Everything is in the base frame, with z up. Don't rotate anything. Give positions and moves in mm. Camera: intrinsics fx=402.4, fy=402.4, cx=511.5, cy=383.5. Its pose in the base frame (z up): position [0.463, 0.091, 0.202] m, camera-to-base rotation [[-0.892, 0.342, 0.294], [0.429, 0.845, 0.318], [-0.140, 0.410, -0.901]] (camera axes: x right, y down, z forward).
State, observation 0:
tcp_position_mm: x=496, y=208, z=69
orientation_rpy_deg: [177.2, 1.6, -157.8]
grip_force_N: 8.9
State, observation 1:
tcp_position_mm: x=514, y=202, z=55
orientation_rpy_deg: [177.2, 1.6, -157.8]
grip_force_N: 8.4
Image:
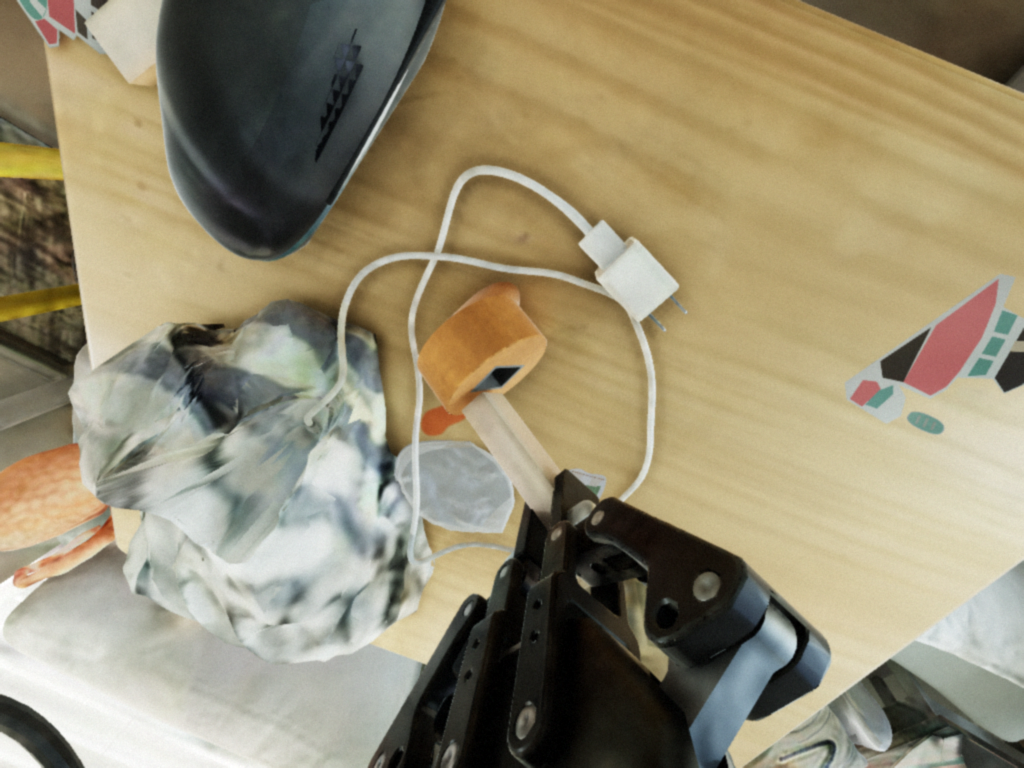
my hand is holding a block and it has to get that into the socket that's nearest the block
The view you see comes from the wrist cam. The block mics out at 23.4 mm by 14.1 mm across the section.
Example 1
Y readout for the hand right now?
202 mm
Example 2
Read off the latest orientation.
[177.2, 1.6, -157.8]
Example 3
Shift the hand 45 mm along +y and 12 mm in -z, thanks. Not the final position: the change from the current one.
x=0, y=45, z=-12
